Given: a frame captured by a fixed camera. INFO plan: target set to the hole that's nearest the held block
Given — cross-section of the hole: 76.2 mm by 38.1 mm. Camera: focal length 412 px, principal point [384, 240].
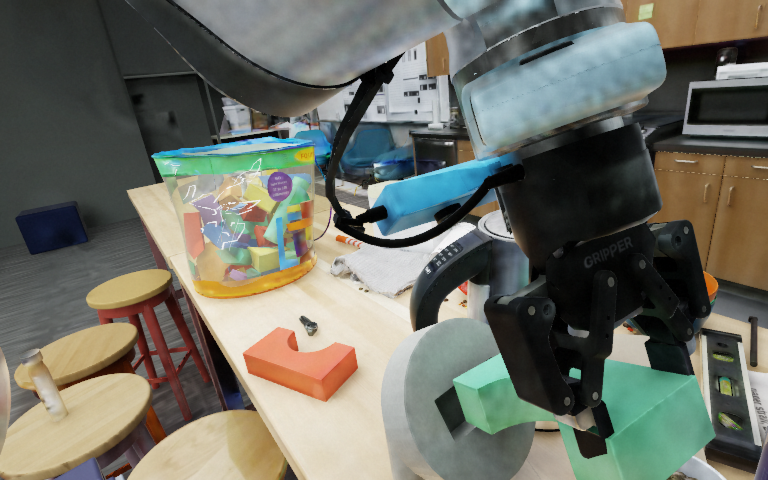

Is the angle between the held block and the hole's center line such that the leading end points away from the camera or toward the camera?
Away

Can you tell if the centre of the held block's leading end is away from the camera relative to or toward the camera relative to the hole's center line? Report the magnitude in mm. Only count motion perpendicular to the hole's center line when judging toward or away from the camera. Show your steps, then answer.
Leading end at [493, 380], hole at [474, 397]
Gap along the axis ≈ 11.4 mm
Pushed straight in, it lands at [484, 381]
Its miss has a component of 12.3 px away from the camera
Scale that way ≈ 0.9 px/mm
Offset = 12.3 / 0.9 = 13.7 mm
=> Away, 13.7 mm

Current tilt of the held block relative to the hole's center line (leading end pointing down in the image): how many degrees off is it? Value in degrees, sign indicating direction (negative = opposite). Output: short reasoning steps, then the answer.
Leading end at [493, 380]
50 mm back along its center line: [533, 394]
If it were straight, that would be at [535, 375]
The difference has a component of 18.7 px down in the image
At about 1.41 px/mm, that's 18.7 / 1.41 = 13.3 mm
Its back end leans asin(13.3 / 50) = 15° that way, so its leading end points up in the image
=> -15

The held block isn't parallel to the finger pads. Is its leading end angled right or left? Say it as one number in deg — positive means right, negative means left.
0

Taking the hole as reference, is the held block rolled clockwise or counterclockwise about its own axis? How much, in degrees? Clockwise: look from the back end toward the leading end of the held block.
Clockwise, 3°

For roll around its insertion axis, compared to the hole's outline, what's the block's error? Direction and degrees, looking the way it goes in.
Clockwise 3°

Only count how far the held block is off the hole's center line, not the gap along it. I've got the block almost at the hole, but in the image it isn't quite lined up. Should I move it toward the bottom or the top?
bottom

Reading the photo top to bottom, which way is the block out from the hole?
Toward the top
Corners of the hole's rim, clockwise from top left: [433, 400], [491, 356], [512, 395], [456, 444]
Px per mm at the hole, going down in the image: 1.2
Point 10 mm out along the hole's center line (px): [482, 397]
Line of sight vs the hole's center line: 38°
